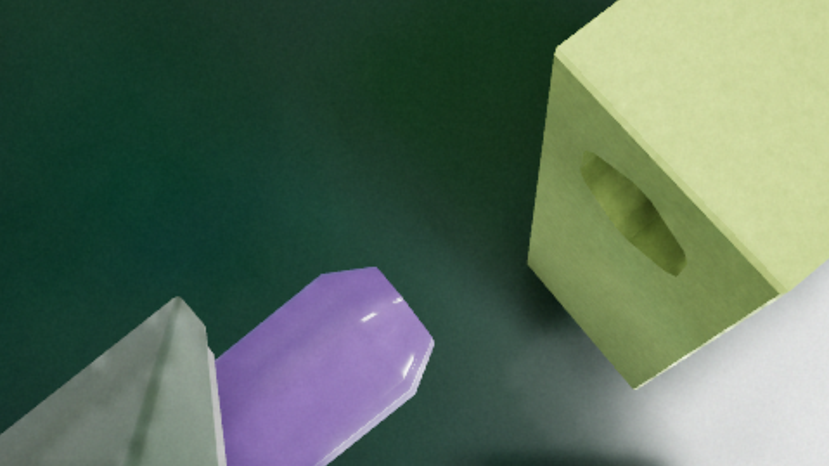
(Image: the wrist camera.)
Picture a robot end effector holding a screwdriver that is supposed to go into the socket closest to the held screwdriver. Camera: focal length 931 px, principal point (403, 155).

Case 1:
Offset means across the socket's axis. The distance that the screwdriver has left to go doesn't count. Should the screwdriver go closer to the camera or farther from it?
Farther
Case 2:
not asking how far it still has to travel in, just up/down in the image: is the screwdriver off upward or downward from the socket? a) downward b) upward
b
